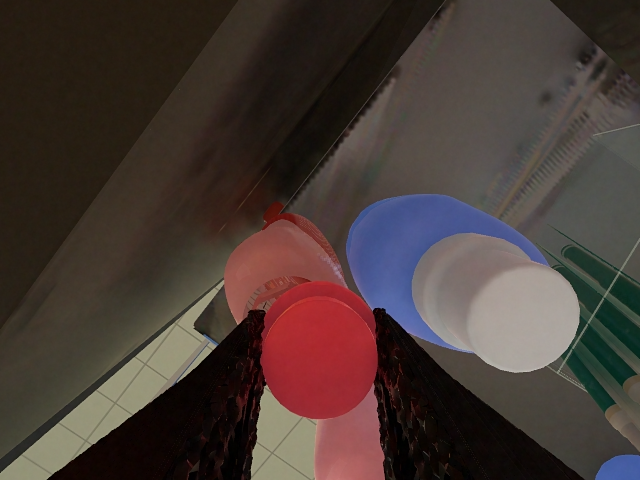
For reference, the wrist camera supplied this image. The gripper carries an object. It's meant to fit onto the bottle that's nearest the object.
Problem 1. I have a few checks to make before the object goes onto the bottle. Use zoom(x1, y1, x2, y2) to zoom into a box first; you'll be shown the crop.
zoom(160, 190, 450, 480)
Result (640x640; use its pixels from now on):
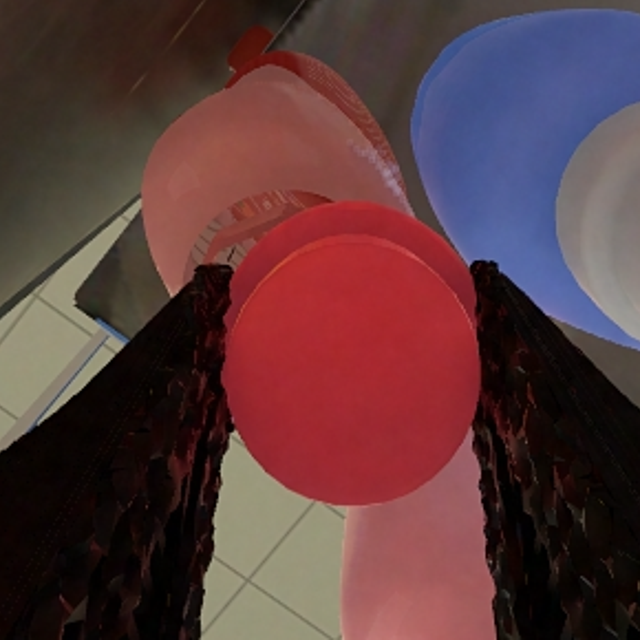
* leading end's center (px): x=351, y=326
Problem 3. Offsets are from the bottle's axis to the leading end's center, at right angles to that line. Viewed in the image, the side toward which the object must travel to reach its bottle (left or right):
Left
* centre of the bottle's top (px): x=282, y=313
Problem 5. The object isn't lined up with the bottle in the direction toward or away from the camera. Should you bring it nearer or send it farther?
Farther
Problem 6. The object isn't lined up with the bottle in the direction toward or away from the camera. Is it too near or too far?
Too near
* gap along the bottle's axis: 5 mm
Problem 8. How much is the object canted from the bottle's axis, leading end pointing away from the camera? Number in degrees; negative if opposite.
14
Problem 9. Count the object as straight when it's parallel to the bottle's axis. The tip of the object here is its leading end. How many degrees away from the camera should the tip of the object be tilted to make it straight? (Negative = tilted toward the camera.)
-14°
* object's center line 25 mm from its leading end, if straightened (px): x=354, y=424
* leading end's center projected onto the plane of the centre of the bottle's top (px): x=351, y=312
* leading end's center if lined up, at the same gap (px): x=279, y=327
